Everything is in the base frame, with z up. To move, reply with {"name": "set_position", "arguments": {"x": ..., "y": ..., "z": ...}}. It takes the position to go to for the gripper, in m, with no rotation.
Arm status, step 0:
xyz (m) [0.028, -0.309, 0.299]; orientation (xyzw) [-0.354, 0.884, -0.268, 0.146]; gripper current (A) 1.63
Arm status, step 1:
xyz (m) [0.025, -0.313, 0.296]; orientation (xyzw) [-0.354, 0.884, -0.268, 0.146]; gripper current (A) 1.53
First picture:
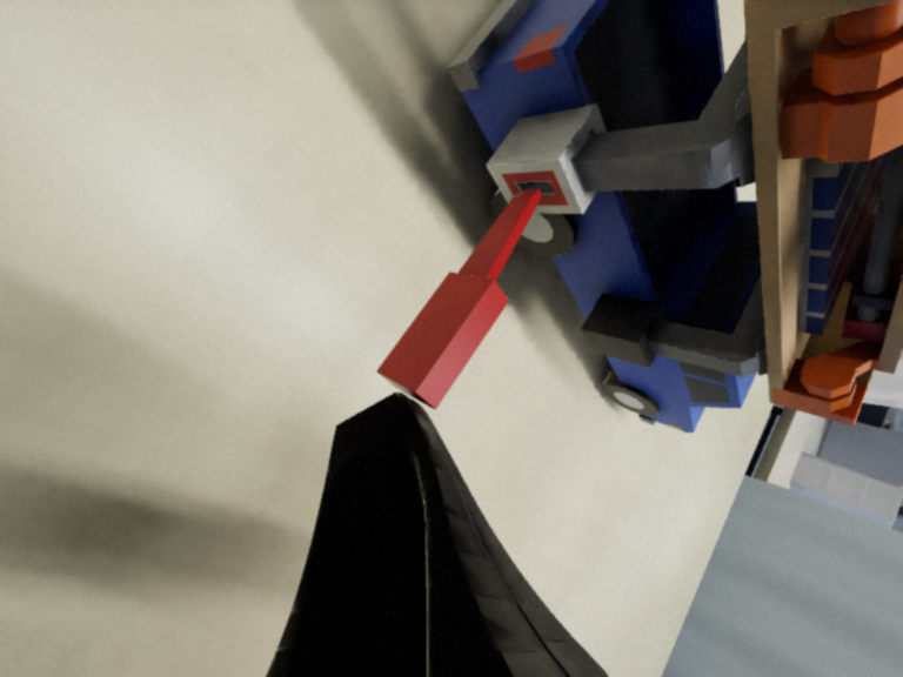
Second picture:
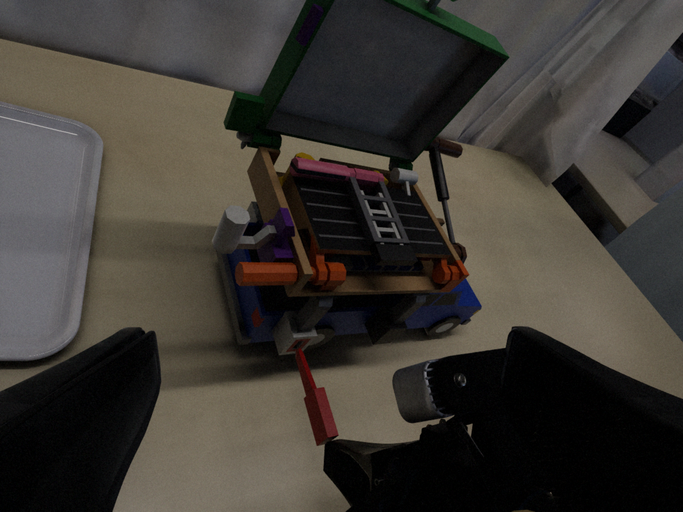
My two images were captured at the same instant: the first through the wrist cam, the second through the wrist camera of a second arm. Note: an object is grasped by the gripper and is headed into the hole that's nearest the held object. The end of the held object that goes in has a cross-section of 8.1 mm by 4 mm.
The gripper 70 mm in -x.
{"name": "set_position", "arguments": {"x": -0.045, "y": -0.313, "z": 0.296}}
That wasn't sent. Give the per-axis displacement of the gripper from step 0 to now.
[-0.003, -0.004, -0.003]
